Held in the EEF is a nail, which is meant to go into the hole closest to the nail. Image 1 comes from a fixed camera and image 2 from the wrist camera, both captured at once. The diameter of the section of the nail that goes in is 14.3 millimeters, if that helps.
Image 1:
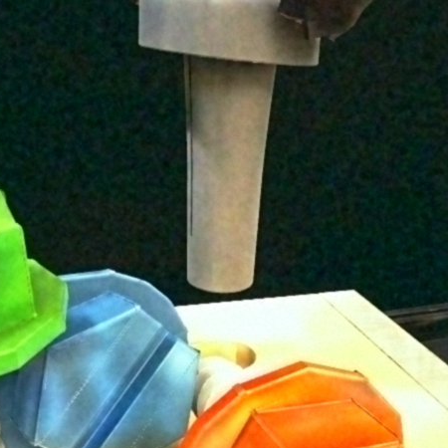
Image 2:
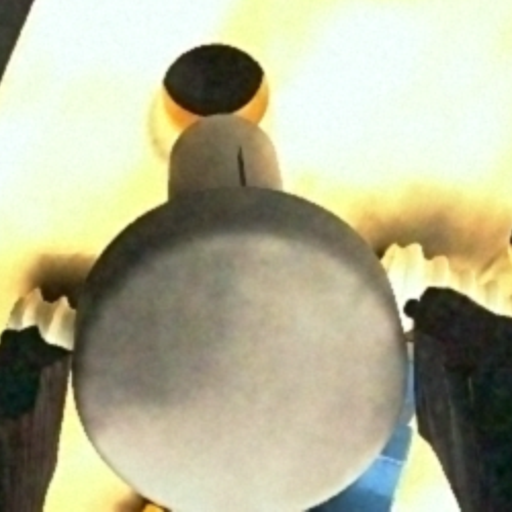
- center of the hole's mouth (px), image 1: (222, 355)
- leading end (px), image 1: (220, 280)
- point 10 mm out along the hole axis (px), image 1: (224, 316)
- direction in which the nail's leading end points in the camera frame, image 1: [-0.11, 0.90, 0.42]
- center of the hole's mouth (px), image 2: (214, 95)
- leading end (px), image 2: (223, 163)
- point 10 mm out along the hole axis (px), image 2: (217, 121)
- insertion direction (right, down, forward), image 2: [-0.02, -0.33, 0.94]
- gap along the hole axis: 19 mm
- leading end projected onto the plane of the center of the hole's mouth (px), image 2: (218, 110)
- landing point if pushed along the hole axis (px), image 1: (216, 358)
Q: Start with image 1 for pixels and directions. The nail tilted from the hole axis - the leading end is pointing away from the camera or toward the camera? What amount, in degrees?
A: 0 deg
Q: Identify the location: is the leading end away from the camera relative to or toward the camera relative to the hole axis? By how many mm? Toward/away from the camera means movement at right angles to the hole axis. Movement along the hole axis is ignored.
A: 2 mm toward
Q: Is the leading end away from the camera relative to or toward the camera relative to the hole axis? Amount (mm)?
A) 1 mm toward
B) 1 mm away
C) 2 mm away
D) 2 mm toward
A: D
